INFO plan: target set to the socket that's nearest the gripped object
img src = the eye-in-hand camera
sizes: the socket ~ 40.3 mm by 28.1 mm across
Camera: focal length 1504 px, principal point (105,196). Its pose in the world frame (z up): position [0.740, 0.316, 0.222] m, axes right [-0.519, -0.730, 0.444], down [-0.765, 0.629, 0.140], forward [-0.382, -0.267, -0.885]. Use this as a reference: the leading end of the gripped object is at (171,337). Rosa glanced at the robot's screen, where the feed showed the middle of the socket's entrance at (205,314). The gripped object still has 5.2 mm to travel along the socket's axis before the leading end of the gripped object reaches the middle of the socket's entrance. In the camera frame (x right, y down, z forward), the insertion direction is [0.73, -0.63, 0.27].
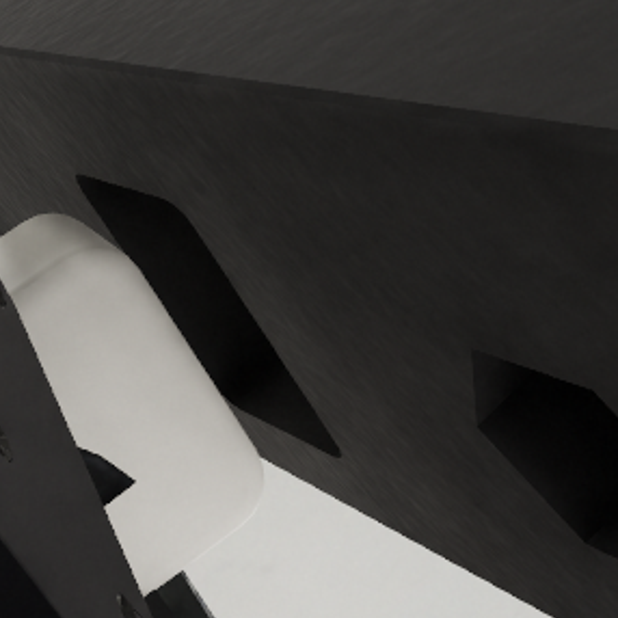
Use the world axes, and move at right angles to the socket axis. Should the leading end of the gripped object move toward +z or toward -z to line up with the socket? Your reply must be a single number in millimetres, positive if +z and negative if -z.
-0.3
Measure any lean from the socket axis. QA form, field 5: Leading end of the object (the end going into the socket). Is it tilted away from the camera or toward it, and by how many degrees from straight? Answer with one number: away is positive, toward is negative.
-8°
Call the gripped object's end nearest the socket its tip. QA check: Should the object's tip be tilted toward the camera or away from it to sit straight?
The tip should be tilted 8° away from the camera.
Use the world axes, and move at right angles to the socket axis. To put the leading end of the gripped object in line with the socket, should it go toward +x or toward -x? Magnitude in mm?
0.8 mm -x
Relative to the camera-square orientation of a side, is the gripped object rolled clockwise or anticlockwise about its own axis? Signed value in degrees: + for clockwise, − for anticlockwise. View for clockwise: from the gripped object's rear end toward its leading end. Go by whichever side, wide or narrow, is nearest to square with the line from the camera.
22
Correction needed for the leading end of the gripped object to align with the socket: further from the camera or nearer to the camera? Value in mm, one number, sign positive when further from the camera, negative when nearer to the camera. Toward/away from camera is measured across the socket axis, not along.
0.6
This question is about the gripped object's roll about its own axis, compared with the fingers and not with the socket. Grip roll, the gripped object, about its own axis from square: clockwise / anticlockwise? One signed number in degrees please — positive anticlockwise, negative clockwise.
7
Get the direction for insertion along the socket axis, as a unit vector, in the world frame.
[0.00, -1.00, 0.00]
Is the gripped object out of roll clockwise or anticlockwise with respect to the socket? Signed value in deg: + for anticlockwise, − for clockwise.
6
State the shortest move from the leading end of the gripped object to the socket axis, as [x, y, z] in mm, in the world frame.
[-0.8, 0.0, -0.3]
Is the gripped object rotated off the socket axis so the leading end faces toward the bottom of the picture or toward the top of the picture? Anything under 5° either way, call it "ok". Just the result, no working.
down
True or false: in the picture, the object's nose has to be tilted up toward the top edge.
True
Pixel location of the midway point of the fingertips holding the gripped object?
(7,432)
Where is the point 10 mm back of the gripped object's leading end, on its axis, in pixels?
(103,386)
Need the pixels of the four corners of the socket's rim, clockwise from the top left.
(67,170), (178,203), (350,465), (227,402)
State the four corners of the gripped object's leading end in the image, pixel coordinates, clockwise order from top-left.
(71,204), (126,243), (281,483), (209,416)
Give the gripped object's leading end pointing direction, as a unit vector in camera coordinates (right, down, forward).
[0.81, -0.57, 0.12]
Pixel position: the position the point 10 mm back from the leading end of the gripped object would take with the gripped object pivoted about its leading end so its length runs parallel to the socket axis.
(110,393)
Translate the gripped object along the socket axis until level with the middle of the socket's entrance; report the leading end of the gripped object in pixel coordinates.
(203,309)
